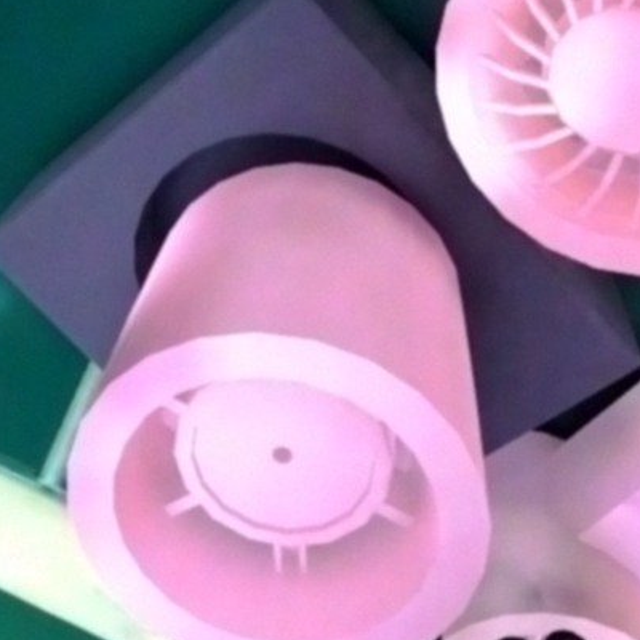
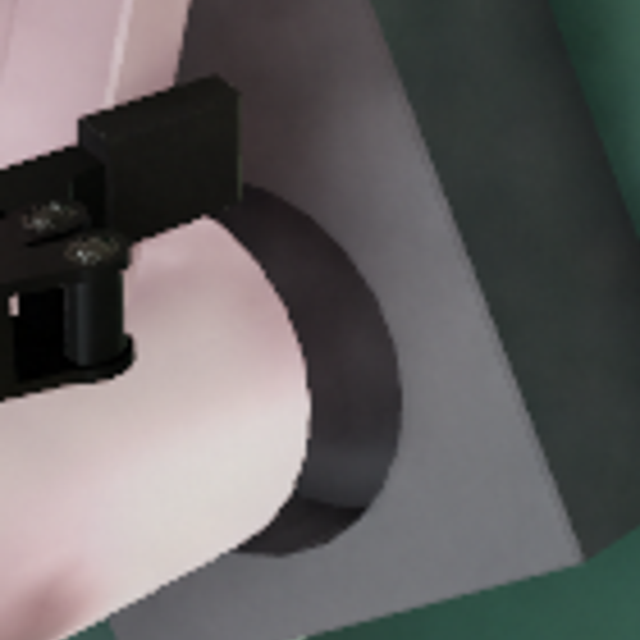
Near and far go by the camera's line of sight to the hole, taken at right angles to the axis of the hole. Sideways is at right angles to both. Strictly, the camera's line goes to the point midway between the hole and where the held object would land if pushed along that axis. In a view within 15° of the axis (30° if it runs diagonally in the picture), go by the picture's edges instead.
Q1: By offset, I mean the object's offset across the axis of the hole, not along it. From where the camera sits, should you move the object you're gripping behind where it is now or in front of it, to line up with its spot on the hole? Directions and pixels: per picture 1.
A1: Behind
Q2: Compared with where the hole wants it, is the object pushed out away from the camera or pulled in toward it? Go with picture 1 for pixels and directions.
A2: Pulled in
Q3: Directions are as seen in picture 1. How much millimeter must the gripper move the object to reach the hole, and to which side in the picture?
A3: 6.0 mm to the left
